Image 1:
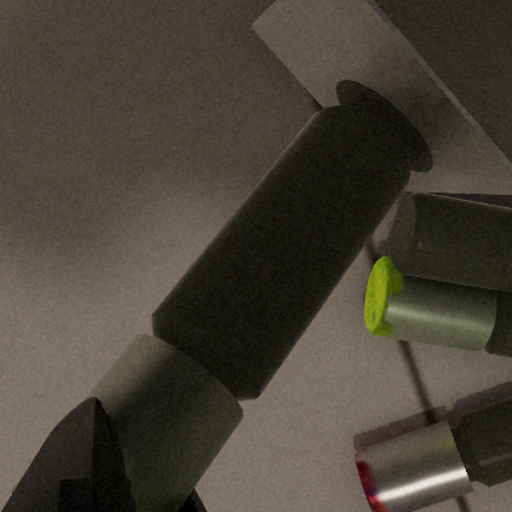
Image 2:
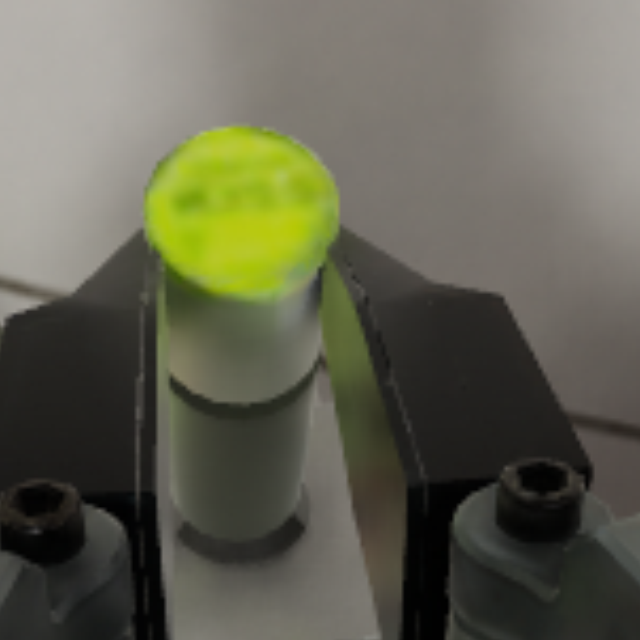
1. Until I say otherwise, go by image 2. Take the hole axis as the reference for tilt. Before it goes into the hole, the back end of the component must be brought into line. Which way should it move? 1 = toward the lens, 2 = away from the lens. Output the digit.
2
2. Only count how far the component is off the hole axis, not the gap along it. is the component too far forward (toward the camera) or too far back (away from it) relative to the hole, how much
too far back, 1.6 mm
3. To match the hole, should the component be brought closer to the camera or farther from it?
Closer
